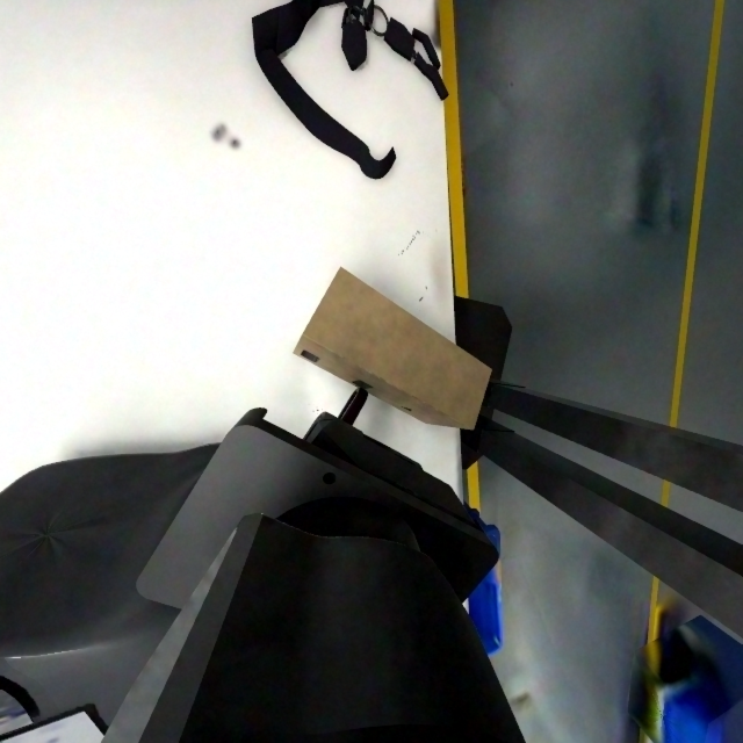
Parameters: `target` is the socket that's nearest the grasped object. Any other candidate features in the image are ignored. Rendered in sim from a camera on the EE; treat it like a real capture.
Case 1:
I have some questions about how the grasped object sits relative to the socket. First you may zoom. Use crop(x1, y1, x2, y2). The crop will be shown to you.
crop(310, 330, 430, 450)
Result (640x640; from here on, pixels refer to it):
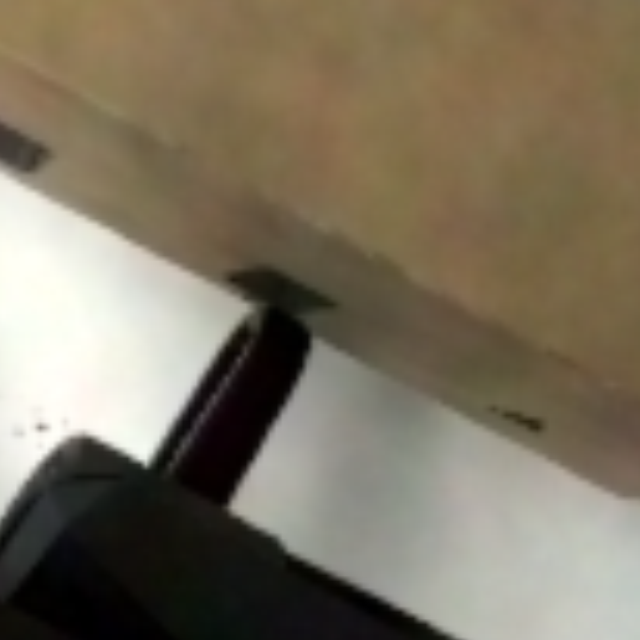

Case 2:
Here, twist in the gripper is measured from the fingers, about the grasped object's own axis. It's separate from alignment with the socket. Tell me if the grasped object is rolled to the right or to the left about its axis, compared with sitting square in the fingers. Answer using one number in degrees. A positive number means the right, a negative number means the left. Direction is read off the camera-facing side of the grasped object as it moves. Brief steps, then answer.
Across its leading end, its midline runs from (264, 298) to (311, 327)
Square in the fingers, that would run from (264, 298) to (312, 327)
So it's rolled about 1° to the right
So: 1

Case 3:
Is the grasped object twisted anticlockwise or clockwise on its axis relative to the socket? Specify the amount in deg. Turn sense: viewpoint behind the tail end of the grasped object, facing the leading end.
Anticlockwise, 1 degree

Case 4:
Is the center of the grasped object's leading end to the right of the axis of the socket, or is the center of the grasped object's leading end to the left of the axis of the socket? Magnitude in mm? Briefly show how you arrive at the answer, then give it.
Leading end at (288, 313), socket at (279, 291)
Gap along the axis ≈ 1.9 mm
Pushed straight in, it lands at (294, 300)
Its miss has a component of 17.7 px to the right
Scale that way ≈ 7.46 px/mm
Offset = 17.7 / 7.46 = 2.4 mm
So: Right, 2.4 mm

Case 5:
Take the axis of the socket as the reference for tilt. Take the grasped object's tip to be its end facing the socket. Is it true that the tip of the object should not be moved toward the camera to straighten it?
Yes

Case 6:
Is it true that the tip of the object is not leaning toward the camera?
No

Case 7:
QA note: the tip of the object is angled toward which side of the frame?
Right

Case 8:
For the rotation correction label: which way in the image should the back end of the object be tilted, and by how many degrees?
Right, 6°
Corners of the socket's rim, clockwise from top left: (221, 277), (267, 266), (341, 306), (289, 313)
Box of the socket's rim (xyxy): [221, 266, 341, 313]
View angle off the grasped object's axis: 85 degrees
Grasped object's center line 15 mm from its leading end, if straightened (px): (242, 414)
